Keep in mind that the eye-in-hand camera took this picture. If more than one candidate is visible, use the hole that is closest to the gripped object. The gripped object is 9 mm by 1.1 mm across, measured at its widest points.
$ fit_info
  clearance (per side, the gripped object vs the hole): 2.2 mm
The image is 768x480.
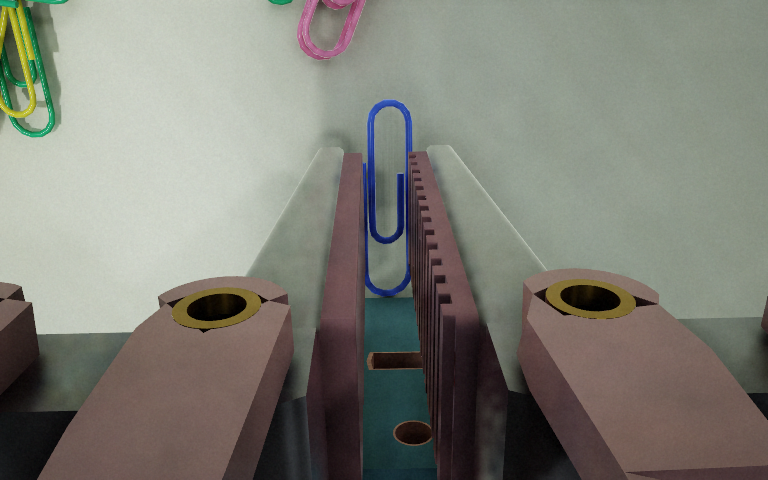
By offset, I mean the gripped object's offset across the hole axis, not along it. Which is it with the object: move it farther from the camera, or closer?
Move it closer to the camera, 2.5 mm.

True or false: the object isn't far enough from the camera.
False

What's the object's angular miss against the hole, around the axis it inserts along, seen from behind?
12 degrees counterclockwise

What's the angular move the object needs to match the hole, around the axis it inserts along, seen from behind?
12 degrees clockwise

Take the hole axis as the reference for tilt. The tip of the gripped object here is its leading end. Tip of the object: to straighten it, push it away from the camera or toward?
Away

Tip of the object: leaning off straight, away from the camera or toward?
Toward

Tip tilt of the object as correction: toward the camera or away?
As correction, the tip should be tilted 3° away from the camera.

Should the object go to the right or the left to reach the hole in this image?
The right

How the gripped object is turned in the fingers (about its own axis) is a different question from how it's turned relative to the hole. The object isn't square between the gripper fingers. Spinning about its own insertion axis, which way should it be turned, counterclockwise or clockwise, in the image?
clockwise

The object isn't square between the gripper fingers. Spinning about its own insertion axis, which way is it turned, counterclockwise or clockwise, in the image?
counterclockwise
